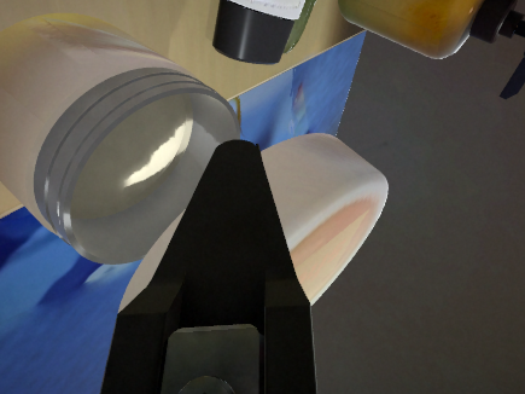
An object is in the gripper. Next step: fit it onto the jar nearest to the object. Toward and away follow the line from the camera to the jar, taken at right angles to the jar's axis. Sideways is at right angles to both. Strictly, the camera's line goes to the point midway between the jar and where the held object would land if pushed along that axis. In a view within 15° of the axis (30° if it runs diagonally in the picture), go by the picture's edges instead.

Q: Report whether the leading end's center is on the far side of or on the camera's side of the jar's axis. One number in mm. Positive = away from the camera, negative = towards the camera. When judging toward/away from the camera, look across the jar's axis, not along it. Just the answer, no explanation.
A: -8

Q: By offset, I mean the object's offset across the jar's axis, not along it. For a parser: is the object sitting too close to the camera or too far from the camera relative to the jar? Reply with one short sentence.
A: It is too close to the camera.

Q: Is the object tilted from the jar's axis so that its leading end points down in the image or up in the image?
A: up

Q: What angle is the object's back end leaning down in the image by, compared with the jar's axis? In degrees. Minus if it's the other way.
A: +7.9

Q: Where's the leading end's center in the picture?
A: [252, 245]

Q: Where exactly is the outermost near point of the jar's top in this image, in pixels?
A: [103, 130]

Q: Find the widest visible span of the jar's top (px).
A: 212 px

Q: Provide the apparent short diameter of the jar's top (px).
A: 130 px

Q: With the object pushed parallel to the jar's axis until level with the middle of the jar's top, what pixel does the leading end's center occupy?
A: [155, 170]

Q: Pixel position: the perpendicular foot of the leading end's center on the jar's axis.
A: [260, 252]
